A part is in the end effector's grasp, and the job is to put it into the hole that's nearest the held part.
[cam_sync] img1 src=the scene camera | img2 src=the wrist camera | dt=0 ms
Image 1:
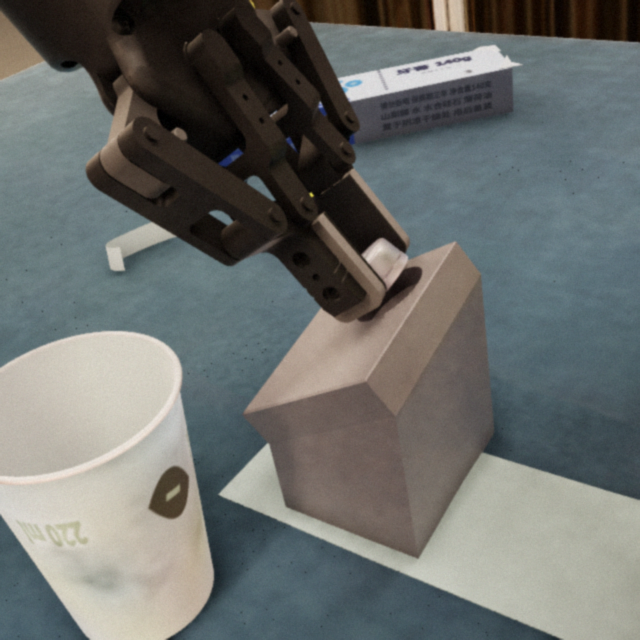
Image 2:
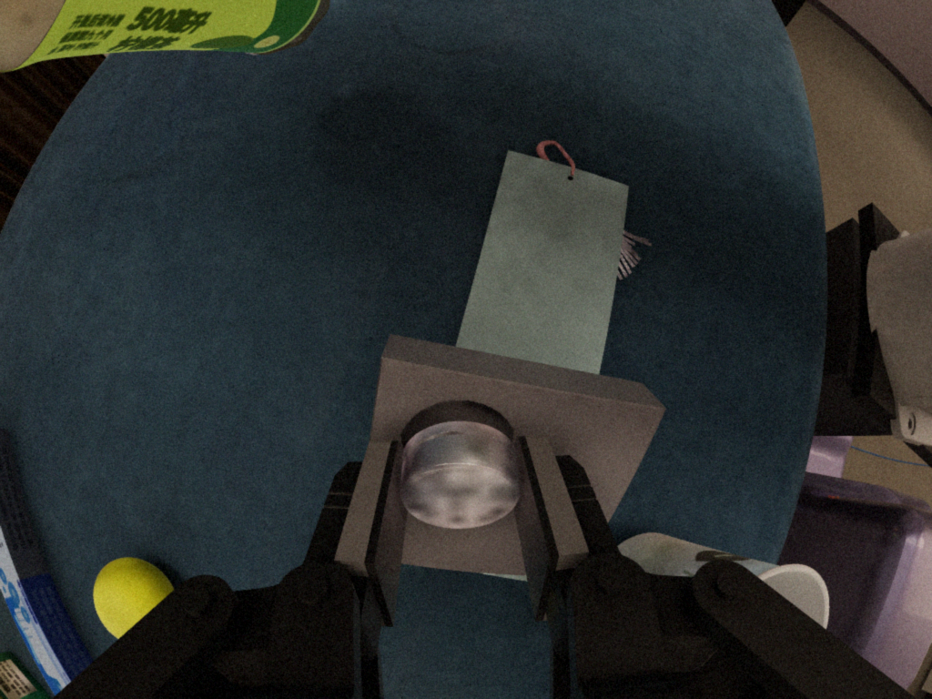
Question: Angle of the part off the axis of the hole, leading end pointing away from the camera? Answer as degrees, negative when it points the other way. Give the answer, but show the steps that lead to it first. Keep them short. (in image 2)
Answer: If it were straight, the part would be seen about 37° from end-on
It's seen about 50° from end-on
Its rear end leans 50 - 37 = 13° farther from the camera, so its leading end points closer to the camera
Answer: -13
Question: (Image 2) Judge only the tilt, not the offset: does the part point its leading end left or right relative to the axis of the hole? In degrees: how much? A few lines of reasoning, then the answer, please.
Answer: Leading end at x=459, y=460
10 mm back along its center line: x=460, y=493
If it were straight, that would be at x=460, y=487
The difference has a component of 0.8 px left
At about 4.46 px/mm, that's 0.8 / 4.46 = 0.2 mm
Its rear end leans asin(0.2 / 10) = 1° that way, so its leading end points right
Answer: Right, 1°
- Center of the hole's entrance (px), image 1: x=388, y=293
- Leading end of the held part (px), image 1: x=383, y=285
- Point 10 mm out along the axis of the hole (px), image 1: x=372, y=273
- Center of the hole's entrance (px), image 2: x=458, y=452
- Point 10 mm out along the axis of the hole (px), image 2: x=459, y=477
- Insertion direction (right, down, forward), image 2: [-0.05, -0.36, 0.93]
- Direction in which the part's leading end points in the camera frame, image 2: [-0.03, -0.57, 0.82]
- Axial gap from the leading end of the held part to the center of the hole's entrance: 4.0 mm
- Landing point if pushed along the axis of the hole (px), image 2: x=458, y=450
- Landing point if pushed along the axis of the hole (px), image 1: x=389, y=293
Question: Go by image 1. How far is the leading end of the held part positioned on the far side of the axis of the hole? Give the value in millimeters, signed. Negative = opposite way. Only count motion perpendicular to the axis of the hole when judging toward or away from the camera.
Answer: -0.4
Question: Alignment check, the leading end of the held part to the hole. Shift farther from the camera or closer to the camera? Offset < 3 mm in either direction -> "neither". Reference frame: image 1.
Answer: neither
